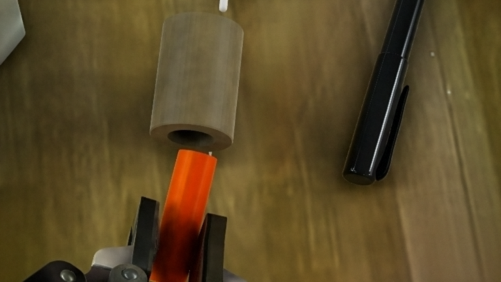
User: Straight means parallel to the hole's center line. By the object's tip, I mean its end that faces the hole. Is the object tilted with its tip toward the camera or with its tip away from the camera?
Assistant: It's tilted 10° with its tip toward the camera.
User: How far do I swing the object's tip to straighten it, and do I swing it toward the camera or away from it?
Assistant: 10°, away from the camera
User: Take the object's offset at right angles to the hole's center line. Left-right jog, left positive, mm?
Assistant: 3.0 mm
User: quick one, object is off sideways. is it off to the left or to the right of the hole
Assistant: to the right
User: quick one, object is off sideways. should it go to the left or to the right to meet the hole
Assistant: to the left
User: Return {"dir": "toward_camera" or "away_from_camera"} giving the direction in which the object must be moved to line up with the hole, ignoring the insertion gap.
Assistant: {"dir": "toward_camera"}
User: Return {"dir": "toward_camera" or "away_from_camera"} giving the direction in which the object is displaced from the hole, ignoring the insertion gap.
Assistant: {"dir": "away_from_camera"}
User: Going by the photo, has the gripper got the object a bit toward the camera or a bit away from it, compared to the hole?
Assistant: A bit away from the camera, 1.8 mm.
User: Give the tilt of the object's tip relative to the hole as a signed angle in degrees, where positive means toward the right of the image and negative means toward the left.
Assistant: +7°
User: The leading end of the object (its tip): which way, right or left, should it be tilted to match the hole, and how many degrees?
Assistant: Left, 7°
